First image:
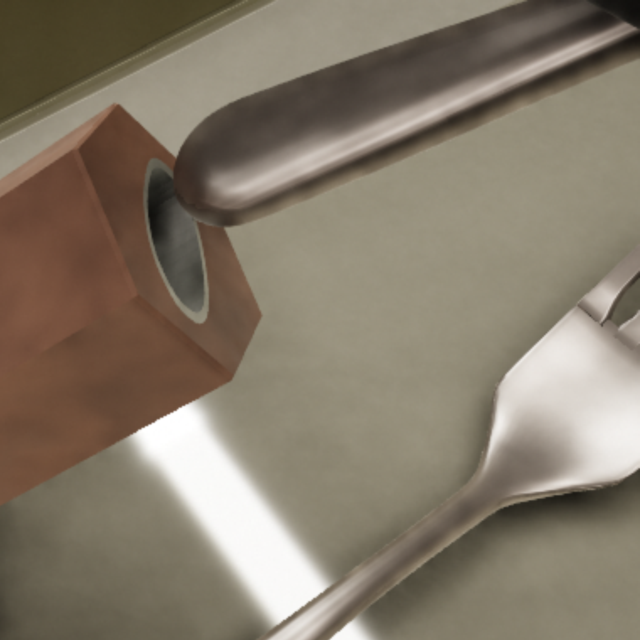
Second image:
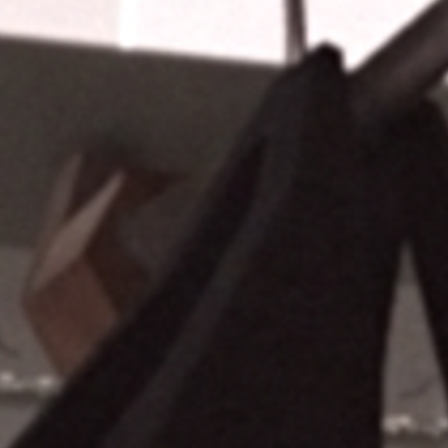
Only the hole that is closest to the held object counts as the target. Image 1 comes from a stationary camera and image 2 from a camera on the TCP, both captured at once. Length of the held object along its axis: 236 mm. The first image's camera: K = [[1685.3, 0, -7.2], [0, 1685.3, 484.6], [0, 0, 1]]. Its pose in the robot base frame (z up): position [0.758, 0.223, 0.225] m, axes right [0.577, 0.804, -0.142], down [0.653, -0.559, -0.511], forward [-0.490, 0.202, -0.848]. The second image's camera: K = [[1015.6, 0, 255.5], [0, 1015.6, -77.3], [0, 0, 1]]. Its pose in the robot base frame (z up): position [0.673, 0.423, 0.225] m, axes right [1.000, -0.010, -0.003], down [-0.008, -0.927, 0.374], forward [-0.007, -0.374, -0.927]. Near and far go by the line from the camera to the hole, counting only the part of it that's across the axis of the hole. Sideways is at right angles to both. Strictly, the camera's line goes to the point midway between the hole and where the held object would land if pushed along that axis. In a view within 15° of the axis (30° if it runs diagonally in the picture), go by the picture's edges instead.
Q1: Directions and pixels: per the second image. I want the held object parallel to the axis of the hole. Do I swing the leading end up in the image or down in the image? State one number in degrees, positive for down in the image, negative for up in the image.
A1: -9
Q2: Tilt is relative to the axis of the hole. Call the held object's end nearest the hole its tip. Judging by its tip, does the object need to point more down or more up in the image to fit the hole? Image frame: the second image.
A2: up
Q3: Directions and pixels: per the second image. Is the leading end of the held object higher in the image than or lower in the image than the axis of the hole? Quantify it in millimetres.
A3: 1.6 mm lower
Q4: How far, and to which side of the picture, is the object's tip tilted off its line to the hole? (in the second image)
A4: 7° to the left
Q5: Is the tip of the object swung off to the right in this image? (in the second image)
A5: No.
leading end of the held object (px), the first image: (174, 188)
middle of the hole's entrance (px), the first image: (175, 236)
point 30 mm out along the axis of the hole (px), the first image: (403, 98)
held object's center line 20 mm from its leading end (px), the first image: (339, 121)
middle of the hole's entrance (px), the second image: (175, 253)
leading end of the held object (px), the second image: (156, 257)
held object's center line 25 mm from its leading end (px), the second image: (222, 202)
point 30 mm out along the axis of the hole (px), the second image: (238, 211)
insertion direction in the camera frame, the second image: [-0.41, 0.48, 0.78]
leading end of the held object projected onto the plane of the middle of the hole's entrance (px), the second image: (151, 260)
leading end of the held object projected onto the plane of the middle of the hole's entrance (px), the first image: (155, 199)
